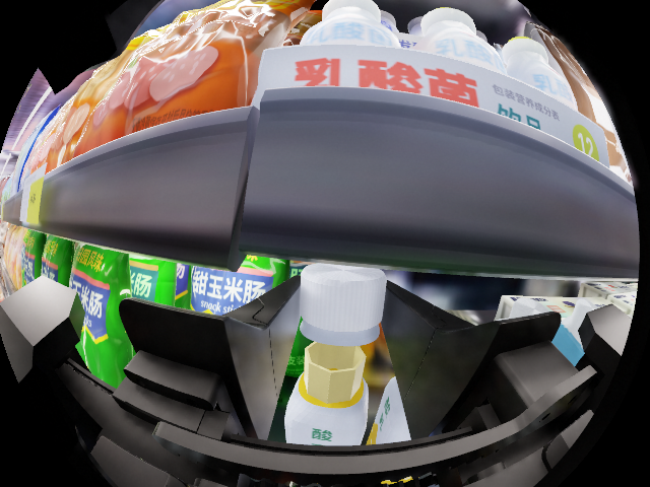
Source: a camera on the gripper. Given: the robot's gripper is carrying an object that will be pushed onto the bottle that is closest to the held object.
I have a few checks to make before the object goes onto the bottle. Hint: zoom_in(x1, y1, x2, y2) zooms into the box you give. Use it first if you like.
zoom_in(250, 240, 450, 440)
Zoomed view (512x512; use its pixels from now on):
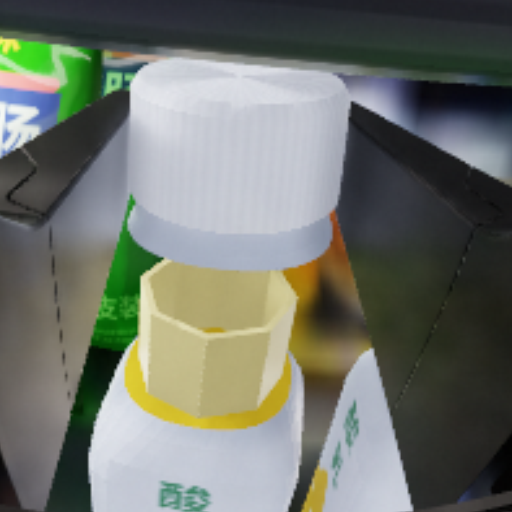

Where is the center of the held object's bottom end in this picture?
[231, 218]

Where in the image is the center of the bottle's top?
[218, 288]

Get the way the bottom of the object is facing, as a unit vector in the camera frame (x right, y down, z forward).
[-0.05, 0.99, 0.11]

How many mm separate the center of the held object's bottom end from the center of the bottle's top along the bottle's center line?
19 mm

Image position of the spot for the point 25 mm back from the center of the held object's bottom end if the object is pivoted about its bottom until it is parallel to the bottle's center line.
[244, 87]

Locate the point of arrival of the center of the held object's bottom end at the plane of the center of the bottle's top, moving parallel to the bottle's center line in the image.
[222, 299]

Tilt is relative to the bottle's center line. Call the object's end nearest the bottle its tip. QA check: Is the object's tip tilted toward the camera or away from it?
The tip is tilted 4° toward the camera.

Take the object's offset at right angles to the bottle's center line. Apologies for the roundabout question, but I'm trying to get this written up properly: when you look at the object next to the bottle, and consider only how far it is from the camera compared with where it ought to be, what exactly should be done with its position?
Move it farther from the camera

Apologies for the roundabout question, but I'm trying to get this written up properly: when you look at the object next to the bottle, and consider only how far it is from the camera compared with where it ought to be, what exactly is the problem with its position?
It's too close to the camera
